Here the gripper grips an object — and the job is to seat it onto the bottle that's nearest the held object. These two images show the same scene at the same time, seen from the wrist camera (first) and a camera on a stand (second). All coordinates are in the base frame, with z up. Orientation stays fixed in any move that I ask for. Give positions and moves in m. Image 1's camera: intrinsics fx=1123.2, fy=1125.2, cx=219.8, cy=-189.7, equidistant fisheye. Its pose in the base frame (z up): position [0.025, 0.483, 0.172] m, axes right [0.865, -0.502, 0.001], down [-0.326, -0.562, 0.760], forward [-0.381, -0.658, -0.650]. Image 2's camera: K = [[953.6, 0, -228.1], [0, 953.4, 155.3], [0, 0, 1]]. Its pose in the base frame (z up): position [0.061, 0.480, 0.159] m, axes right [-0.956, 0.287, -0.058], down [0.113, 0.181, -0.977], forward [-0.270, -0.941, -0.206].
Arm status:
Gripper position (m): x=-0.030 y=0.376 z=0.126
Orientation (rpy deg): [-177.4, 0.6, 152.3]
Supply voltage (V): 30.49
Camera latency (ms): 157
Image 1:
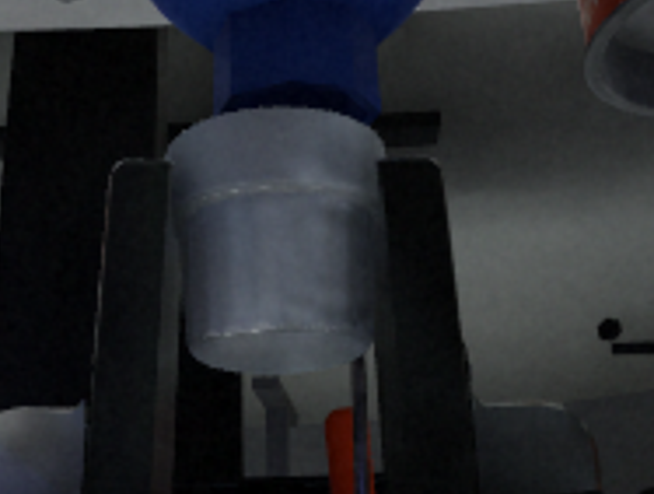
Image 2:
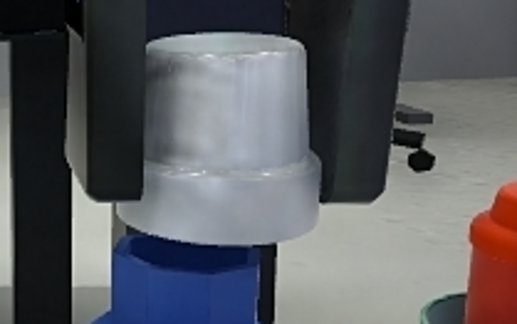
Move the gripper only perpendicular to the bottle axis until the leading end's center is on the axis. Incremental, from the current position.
x=0.001 y=-0.004 z=0.000

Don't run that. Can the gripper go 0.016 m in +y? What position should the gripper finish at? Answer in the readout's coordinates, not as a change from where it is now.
x=-0.030 y=0.392 z=0.126
